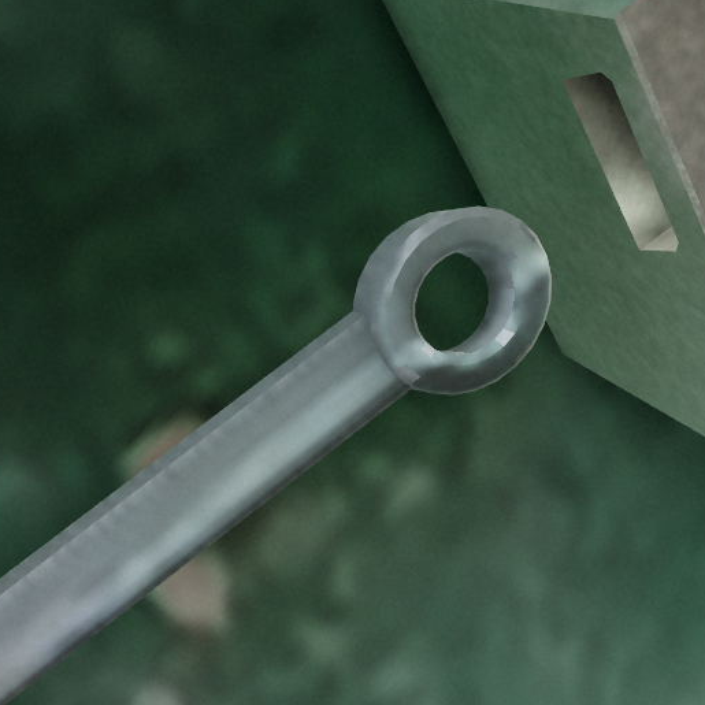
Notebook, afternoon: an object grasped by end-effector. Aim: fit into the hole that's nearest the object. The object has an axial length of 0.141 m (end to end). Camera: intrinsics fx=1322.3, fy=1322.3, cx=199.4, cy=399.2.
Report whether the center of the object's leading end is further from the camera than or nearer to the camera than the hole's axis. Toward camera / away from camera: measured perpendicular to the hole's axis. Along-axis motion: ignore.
further
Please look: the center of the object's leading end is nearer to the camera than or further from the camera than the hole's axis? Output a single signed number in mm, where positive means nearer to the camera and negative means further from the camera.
-5.6
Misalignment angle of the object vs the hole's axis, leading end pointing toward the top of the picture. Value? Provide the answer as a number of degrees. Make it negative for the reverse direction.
1
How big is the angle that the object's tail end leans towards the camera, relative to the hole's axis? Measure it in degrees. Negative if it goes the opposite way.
-1
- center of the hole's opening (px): (625, 168)
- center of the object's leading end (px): (531, 243)
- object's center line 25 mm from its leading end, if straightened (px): (318, 400)
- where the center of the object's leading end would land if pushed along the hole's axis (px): (608, 186)
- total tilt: 2°
